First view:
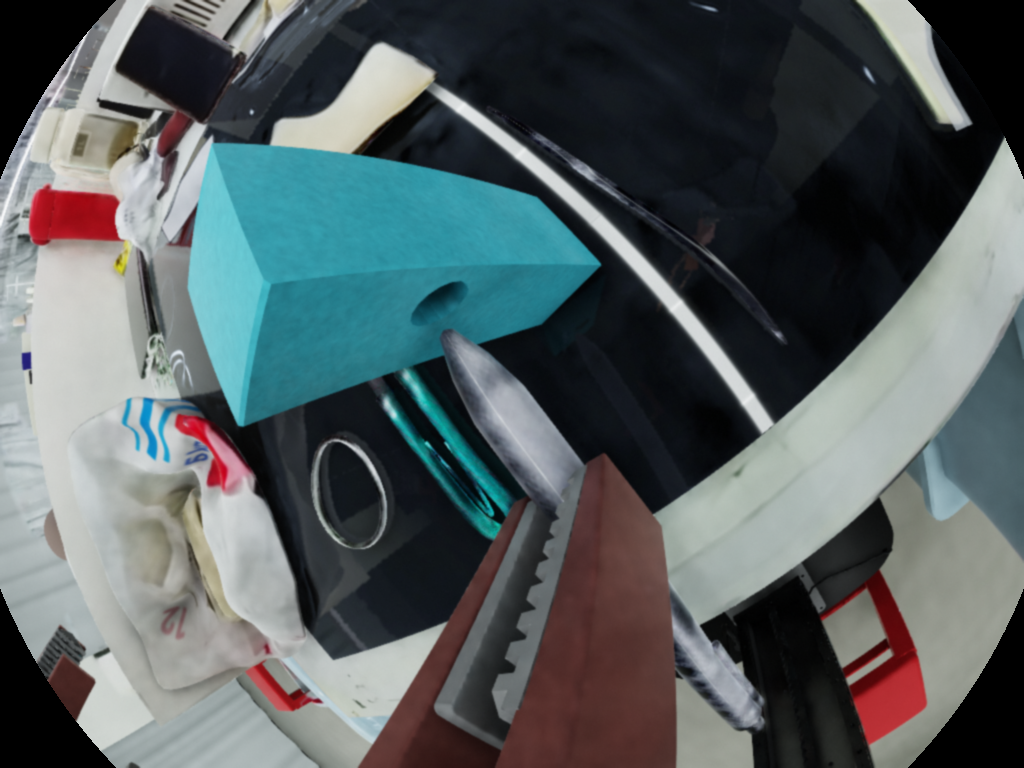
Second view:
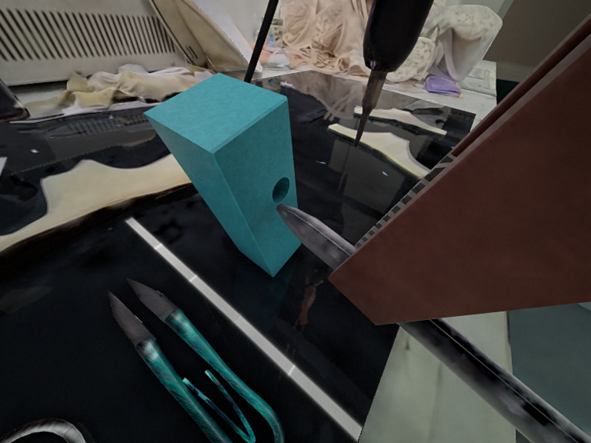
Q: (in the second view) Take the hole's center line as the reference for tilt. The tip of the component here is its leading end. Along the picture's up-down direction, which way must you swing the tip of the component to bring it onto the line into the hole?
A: Downward

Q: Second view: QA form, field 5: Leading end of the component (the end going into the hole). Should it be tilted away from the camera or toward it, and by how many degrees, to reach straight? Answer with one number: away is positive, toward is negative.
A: 3°

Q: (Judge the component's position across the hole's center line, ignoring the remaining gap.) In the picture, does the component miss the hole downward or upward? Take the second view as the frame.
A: It misses downward in the picture.

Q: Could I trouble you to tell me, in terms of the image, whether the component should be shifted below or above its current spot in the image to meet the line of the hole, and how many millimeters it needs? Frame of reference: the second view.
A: Above, 6 mm

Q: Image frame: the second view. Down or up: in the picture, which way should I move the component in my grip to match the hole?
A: up
